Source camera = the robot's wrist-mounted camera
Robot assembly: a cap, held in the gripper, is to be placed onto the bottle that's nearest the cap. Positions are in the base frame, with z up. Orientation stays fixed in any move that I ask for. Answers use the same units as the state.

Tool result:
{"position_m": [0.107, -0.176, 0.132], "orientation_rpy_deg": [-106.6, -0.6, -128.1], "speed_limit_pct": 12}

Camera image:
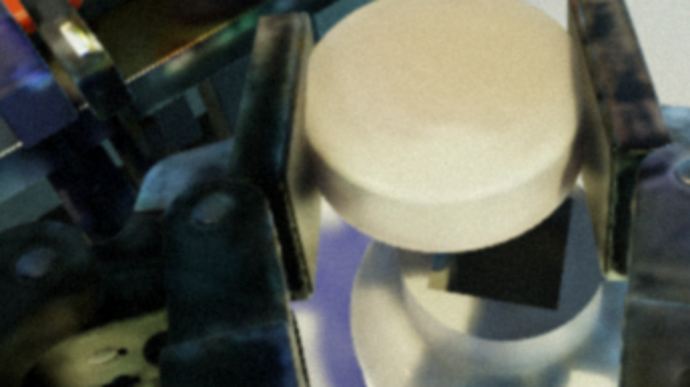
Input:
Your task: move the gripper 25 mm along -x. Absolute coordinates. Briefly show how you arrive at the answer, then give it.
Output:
Now at [0.107, -0.176, 0.132]
Move by [-0.025, 0.000, 0.000]
x: 0.107 - 0.025 = 0.082
y: -0.176 + 0.000 = -0.176
z: 0.132 + 0.000 = 0.132
Final answer: [0.082, -0.176, 0.132]
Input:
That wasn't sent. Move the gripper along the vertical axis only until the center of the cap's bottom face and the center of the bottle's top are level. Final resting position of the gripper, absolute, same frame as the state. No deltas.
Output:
[0.107, -0.176, 0.105]
